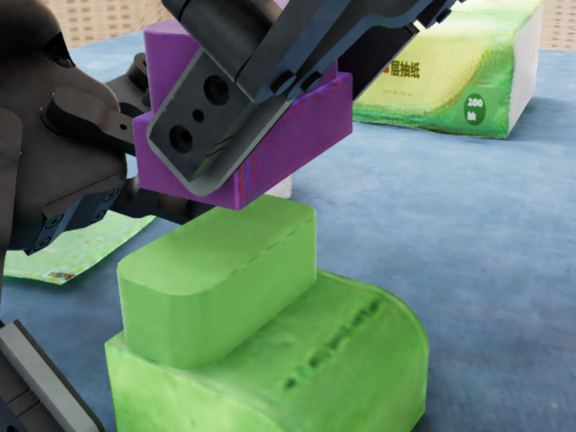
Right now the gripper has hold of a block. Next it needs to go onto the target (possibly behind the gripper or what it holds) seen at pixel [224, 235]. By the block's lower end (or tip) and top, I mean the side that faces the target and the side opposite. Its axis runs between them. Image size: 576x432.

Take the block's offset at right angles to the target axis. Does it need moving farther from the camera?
No.
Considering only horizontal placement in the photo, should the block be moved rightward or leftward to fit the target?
It should be moved leftward.
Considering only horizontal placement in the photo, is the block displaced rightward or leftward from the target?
It's displaced rightward.
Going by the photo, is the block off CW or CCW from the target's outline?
It's off 4° CCW.
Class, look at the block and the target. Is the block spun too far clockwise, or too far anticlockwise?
anticlockwise
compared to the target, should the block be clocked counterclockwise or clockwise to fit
clockwise
